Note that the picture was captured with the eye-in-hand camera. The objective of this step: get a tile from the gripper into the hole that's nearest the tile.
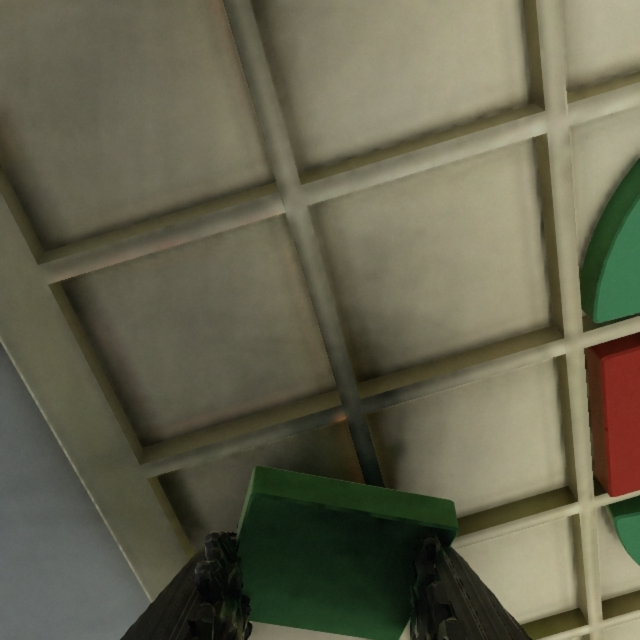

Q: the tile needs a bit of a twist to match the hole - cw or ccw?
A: ccw
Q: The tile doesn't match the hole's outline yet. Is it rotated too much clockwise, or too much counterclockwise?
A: It's rotated too much clockwise.
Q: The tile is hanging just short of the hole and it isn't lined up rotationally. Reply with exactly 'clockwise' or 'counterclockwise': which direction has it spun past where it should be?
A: clockwise
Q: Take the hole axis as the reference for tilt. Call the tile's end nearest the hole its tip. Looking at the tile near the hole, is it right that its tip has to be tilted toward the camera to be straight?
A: No
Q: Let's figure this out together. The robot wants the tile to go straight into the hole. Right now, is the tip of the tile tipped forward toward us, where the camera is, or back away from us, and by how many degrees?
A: Forward toward us, 5.3 degrees.
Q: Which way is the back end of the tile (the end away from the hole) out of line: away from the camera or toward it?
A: Away from the camera
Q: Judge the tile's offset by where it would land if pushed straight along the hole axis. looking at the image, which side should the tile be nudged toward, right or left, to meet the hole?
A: left
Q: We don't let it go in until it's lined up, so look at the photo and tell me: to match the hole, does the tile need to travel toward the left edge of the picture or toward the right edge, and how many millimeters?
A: Toward the left edge, 7 mm
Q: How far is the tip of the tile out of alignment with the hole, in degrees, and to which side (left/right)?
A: 8.9 degrees, right
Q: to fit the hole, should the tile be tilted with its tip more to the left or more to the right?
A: left
